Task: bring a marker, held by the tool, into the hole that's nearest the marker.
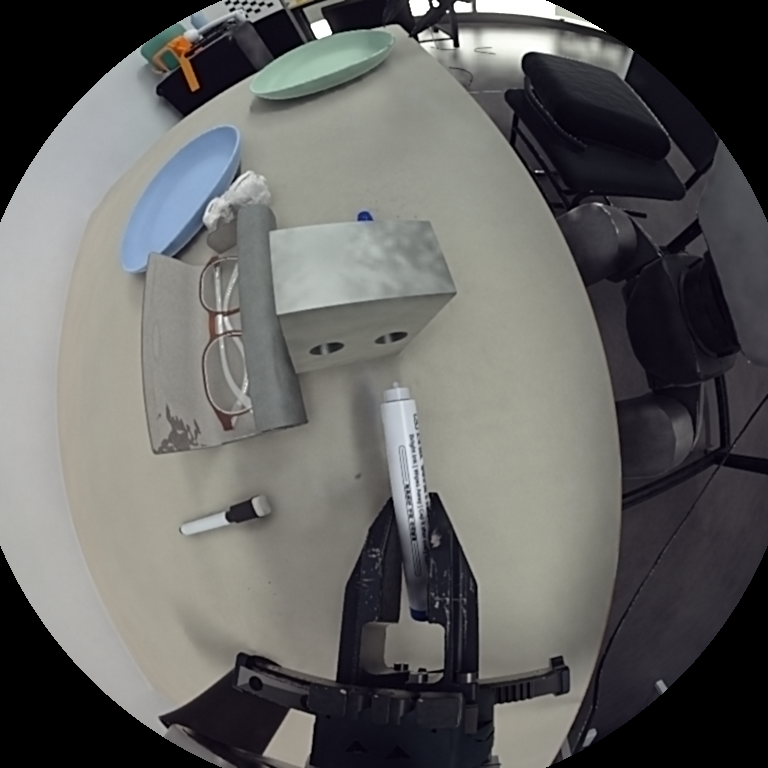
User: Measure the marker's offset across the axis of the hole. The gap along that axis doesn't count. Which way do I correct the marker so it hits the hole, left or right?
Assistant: right
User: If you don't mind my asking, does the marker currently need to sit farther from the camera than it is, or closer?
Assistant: farther
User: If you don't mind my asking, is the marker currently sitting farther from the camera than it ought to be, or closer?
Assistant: closer
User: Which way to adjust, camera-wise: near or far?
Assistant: Far.
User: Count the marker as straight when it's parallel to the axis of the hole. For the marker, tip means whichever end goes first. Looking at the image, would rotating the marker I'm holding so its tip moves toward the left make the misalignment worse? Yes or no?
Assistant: No
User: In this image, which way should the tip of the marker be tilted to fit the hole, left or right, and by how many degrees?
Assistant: Left, 6 degrees
